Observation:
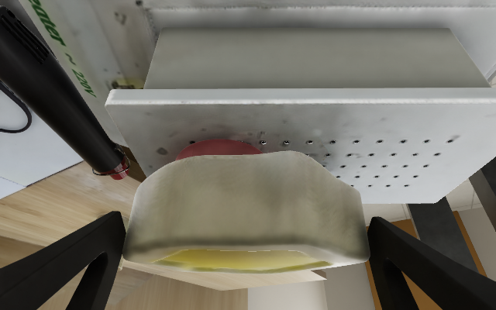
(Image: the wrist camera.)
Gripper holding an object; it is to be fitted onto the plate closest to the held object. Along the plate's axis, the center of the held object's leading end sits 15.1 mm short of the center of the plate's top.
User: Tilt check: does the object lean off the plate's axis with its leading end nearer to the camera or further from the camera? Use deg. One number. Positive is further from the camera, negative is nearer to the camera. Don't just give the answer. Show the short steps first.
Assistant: If it were straight, the object would be seen about 64° from end-on
It's seen about 70° from end-on
Its rear end leans 70 - 64 = 6° further from the camera, so its leading end points nearer to the camera
Final answer: -6
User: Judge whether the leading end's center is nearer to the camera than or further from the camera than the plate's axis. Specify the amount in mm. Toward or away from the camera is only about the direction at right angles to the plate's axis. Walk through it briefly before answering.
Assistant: Leading end at [247, 194], plate at [312, 166]
Gap along the axis ≈ 15.1 mm
Pushed straight on, it lands at [246, 166]
Its miss has a component of 5.6 px nearer to the camera
Scale that way ≈ 1.1 px/mm
Offset = 5.6 / 1.1 = 5.1 mm
Final answer: 5.1 mm nearer
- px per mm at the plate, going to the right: 2.1
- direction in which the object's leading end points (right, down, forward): [0.01, -0.88, 0.47]
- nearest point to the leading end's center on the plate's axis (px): [317, 195]
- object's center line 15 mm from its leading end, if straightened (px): [247, 226]
